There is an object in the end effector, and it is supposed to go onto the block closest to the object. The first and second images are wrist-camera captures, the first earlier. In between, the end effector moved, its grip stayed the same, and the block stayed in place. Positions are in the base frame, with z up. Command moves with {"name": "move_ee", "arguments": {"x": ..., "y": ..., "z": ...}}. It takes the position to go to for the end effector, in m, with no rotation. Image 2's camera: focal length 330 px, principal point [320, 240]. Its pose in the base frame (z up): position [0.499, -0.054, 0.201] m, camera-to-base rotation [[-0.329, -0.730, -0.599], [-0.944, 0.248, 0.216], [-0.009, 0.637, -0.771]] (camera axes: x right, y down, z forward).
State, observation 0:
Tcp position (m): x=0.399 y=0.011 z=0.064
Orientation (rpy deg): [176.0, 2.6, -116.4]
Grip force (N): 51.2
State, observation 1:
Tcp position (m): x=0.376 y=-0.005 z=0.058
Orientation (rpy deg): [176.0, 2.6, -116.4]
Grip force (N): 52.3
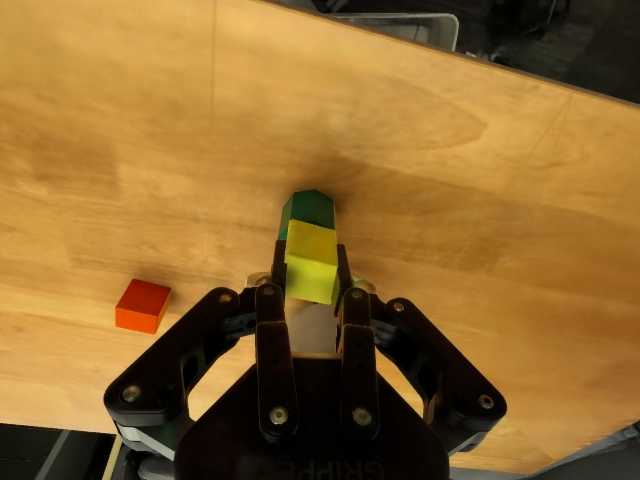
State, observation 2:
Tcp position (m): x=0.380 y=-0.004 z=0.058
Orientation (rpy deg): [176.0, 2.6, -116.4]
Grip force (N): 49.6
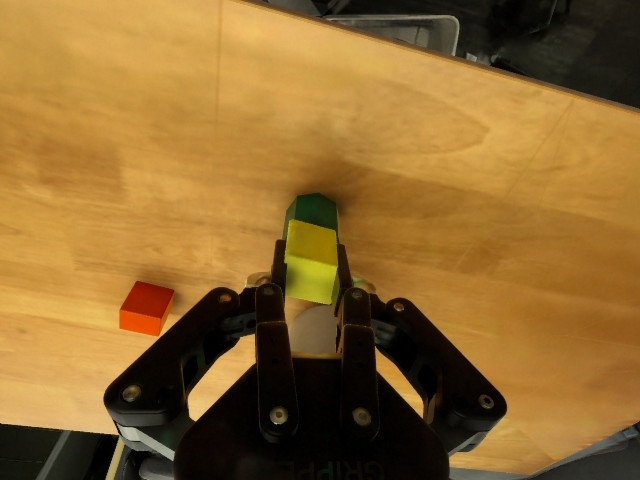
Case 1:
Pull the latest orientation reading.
[176.0, 2.6, -116.4]
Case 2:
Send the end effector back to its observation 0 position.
{"name": "move_ee", "arguments": {"x": 0.399, "y": 0.011, "z": 0.064}}
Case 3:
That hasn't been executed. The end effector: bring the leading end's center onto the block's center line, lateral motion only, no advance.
{"name": "move_ee", "arguments": {"x": 0.369, "y": 0.000, "z": 0.058}}
